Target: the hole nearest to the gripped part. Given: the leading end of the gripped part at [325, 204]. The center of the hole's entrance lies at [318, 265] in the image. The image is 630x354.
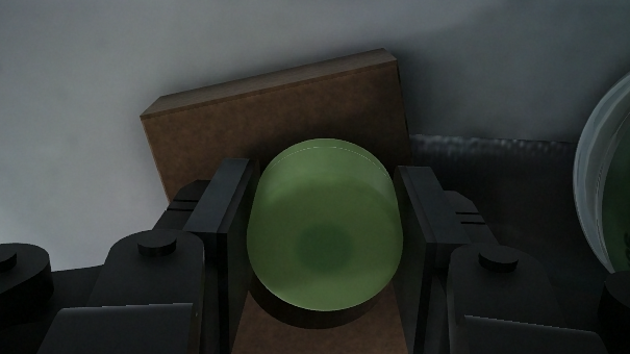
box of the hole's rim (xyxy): [242, 195, 393, 329]
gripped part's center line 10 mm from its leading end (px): [324, 227]
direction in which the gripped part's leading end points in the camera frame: [0.02, -0.42, 0.91]

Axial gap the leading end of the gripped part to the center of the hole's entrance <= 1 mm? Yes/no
no
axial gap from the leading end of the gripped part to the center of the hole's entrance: 5.6 mm
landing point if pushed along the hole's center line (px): [324, 194]
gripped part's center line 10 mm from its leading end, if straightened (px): [328, 224]
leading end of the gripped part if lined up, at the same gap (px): [319, 278]

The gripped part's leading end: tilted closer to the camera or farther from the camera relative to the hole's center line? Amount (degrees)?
3 deg closer

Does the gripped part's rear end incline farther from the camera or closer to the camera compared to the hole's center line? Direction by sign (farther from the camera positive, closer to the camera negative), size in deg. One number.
3

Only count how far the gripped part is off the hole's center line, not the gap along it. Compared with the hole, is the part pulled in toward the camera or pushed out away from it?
Pulled in

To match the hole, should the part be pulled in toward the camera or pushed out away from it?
Pushed out

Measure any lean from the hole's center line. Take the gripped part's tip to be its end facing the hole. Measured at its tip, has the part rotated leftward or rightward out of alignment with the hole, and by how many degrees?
Rightward, 4°

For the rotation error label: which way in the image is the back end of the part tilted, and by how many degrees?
Left, 4°

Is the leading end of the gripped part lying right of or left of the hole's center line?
right
